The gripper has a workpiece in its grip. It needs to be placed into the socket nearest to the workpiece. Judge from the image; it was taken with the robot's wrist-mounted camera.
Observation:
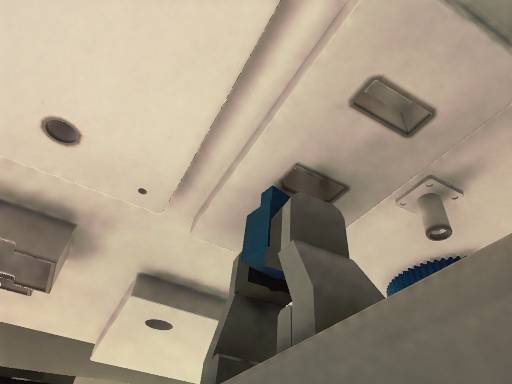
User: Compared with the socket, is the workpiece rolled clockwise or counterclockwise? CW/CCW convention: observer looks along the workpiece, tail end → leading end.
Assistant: clockwise
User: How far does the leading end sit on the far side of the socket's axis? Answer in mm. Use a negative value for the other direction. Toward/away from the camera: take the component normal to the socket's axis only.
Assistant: 3.8
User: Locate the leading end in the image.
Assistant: (283, 202)
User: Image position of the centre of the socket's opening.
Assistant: (312, 187)
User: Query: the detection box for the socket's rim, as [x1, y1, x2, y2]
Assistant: [283, 166, 345, 203]
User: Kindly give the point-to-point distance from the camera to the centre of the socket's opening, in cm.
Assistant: 12.1 cm
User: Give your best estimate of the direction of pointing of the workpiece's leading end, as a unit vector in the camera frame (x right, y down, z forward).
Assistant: [0.09, -0.74, 0.67]
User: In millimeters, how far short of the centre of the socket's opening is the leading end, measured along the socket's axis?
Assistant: 3.6 mm
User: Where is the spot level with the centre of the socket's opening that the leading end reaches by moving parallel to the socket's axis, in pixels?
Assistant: (283, 194)
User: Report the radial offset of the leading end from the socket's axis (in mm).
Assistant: 10.7 mm
